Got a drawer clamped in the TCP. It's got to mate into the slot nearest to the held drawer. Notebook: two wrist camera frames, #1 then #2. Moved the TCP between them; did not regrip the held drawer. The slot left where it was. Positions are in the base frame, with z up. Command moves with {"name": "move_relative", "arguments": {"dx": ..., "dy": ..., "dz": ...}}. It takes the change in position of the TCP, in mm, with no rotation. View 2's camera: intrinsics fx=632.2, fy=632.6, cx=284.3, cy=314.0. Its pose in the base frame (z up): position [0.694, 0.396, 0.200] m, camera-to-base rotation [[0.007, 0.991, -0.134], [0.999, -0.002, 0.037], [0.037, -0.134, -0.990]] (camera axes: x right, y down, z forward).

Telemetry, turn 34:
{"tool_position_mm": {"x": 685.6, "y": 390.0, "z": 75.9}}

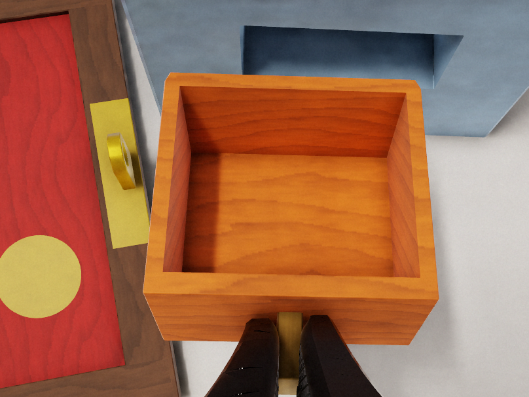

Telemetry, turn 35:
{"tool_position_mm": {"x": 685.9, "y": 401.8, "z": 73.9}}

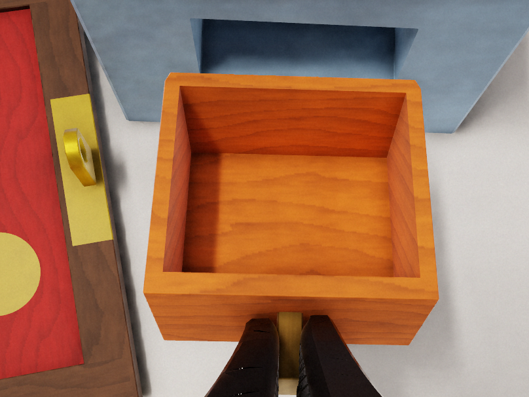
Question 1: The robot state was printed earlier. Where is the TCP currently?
{"x": 685.9, "y": 401.8, "z": 73.9}
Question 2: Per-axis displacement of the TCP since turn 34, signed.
{"x": 0.3, "y": 11.8, "z": -2.0}
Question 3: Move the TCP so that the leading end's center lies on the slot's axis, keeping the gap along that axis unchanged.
{"name": "move_relative", "arguments": {"dx": 0.1, "dy": 2.9, "dz": -17.3}}
